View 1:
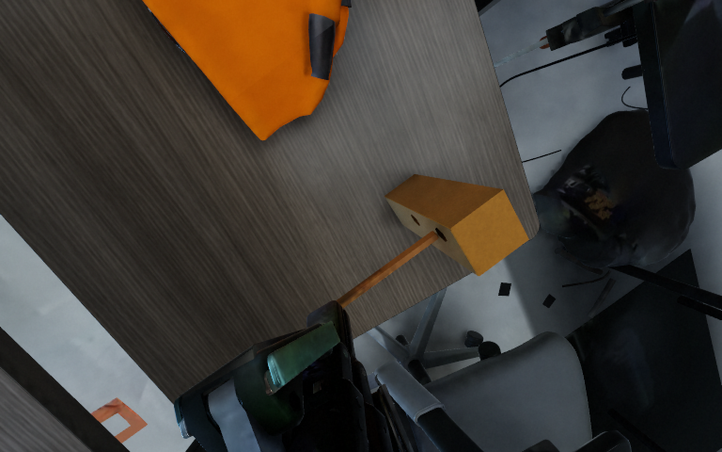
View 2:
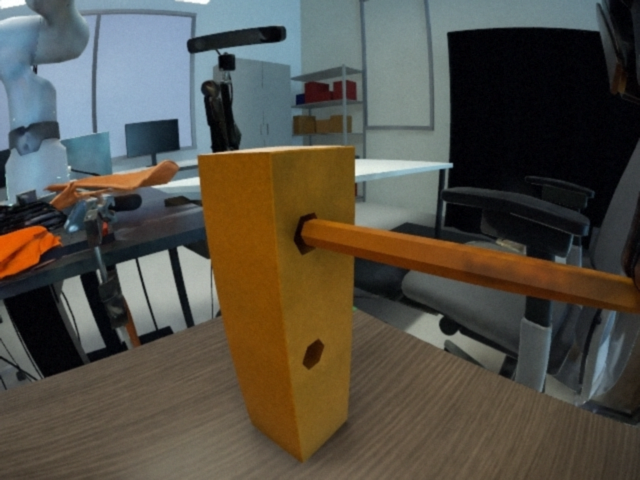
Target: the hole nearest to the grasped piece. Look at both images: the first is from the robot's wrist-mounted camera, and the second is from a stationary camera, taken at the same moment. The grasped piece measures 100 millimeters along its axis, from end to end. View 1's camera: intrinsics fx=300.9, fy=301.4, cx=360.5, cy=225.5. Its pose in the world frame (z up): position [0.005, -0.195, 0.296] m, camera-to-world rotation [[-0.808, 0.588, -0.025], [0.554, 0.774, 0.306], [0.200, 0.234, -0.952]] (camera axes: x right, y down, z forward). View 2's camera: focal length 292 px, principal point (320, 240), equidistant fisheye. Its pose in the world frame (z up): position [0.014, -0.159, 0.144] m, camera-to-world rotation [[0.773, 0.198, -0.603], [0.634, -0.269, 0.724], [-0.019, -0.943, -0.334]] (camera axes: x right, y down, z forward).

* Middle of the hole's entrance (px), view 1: (441, 234)
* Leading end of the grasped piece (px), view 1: (435, 234)
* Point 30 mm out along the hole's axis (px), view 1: (404, 261)
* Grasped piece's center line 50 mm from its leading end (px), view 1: (374, 280)
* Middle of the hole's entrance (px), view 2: (308, 233)
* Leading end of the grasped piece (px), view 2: (308, 231)
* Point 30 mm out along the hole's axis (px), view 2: (403, 257)
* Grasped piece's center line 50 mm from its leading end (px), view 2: (502, 268)
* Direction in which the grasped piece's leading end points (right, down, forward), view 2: [-0.75, -0.15, 0.64]
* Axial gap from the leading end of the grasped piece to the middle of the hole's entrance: 3.5 mm
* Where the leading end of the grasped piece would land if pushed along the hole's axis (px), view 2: (298, 229)
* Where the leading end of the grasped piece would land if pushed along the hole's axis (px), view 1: (439, 231)

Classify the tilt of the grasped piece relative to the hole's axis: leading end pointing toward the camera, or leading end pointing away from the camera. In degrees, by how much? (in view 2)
Away, 3 deg

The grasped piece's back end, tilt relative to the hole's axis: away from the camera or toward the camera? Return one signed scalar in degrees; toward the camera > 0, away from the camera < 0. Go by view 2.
3

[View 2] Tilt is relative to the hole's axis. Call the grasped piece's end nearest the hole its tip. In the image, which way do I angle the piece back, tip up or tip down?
Tip up

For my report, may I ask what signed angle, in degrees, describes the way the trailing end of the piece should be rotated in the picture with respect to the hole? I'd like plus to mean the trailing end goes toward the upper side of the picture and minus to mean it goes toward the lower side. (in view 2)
-2°

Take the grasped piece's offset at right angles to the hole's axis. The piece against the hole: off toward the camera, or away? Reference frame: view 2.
toward the camera

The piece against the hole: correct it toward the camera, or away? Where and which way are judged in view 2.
away

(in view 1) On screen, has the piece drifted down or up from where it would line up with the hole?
Up
